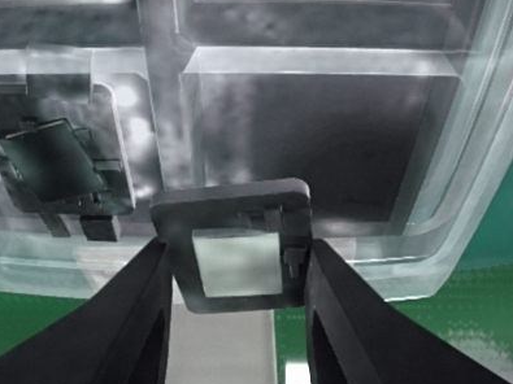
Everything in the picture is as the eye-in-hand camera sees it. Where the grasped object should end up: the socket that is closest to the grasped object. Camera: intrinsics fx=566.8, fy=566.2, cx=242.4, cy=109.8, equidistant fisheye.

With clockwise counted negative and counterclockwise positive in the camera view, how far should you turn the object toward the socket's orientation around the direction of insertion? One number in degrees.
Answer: -9°

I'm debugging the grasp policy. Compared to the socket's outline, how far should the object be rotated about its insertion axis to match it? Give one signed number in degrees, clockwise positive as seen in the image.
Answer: 9°

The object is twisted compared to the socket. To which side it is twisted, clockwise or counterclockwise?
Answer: Counterclockwise

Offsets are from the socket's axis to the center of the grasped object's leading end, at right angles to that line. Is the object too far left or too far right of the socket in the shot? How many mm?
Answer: Left, 14.6 mm

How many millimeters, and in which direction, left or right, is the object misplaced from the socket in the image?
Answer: 14.6 mm, left

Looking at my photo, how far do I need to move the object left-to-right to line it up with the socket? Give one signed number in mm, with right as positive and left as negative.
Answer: +14.6 mm

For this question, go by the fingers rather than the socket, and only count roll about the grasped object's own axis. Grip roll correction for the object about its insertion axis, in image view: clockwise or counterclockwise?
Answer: clockwise

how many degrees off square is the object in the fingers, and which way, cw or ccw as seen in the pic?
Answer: 9° ccw

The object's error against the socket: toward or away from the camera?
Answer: Away

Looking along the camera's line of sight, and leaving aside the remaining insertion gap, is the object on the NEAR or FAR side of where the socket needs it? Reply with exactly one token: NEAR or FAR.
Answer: FAR

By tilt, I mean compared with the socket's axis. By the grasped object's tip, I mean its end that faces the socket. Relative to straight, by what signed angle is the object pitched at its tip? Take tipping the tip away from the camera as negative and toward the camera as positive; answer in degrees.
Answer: -6°

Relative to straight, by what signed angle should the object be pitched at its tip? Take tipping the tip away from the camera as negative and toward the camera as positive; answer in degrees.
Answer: +6°

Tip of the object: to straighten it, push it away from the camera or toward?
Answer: Toward
